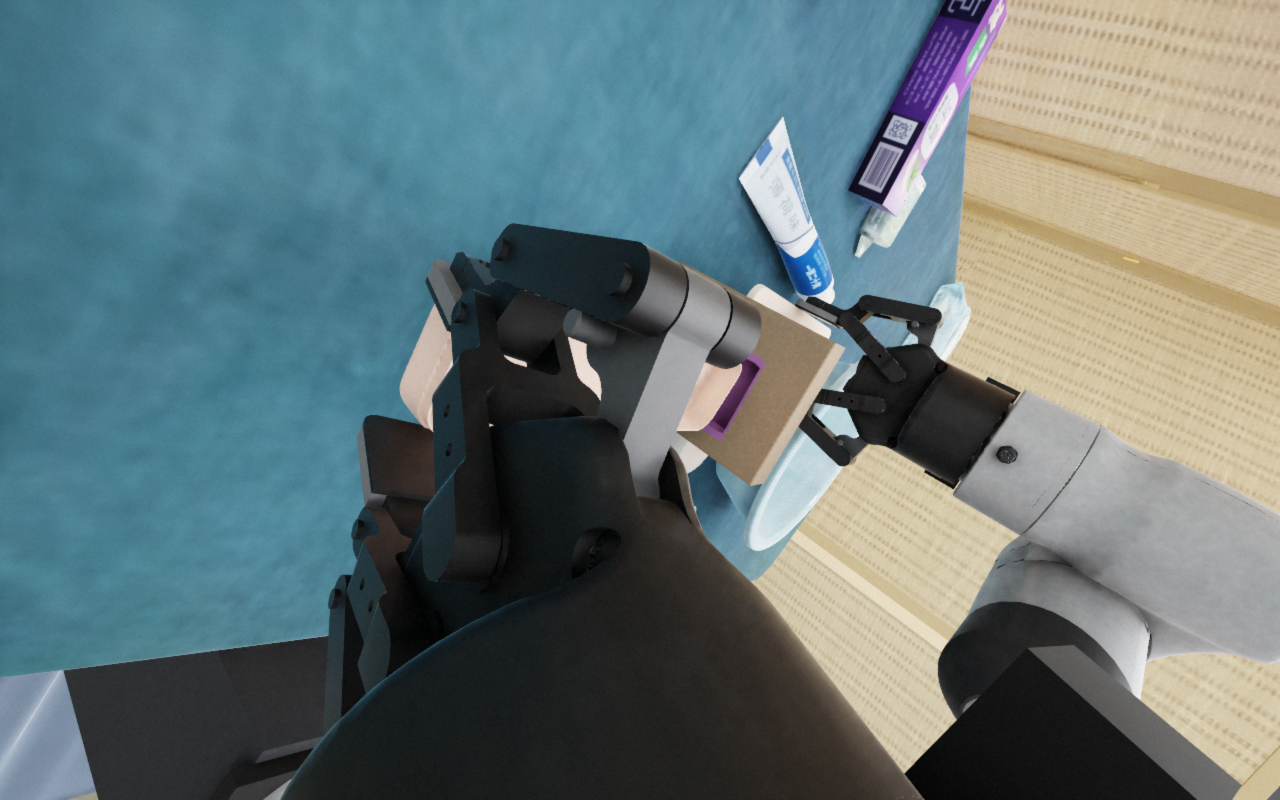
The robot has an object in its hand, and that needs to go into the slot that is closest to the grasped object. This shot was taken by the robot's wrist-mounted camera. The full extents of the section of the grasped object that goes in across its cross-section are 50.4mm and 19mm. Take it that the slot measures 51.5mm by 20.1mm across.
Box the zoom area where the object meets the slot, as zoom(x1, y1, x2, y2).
zoom(510, 260, 790, 540)
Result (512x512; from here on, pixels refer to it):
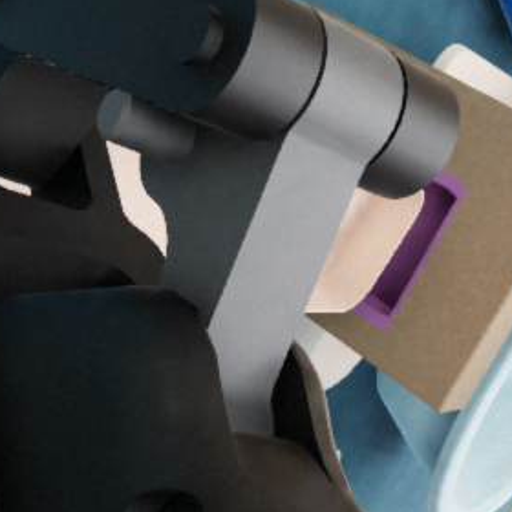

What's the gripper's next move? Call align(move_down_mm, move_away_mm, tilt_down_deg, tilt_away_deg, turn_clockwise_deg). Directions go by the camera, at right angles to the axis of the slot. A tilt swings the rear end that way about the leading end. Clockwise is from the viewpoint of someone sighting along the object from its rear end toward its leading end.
align(0.9, 5.4, -1, 0, -4)

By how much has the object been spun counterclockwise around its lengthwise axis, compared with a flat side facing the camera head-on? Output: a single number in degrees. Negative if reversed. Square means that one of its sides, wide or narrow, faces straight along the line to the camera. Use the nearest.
-28

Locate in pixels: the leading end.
(375, 237)

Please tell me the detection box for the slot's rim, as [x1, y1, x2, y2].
[345, 168, 458, 319]

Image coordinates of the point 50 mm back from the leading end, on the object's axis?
(299, 228)

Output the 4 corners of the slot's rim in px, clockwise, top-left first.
(413, 168), (458, 195), (387, 319), (345, 290)

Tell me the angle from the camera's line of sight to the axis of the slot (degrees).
25°

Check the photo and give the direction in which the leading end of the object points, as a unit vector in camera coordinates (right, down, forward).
[0.55, 0.04, 0.83]

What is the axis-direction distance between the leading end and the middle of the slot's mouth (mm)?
32 mm

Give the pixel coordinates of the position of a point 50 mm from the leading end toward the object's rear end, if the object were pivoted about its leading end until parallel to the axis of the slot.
(300, 224)
